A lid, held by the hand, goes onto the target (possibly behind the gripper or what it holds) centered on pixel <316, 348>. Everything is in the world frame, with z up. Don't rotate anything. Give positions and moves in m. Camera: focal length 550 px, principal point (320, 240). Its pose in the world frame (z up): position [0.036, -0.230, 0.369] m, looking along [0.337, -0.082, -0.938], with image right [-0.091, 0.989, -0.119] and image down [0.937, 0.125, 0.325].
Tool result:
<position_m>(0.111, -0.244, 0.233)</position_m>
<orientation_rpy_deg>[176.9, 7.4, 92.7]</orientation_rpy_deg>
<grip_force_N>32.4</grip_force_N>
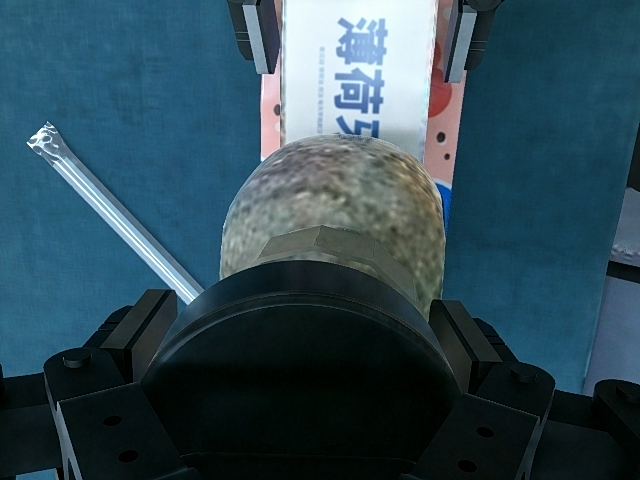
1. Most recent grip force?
32.4 N
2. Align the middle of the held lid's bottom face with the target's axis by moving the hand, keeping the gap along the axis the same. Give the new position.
(0.114, -0.243, 0.233)
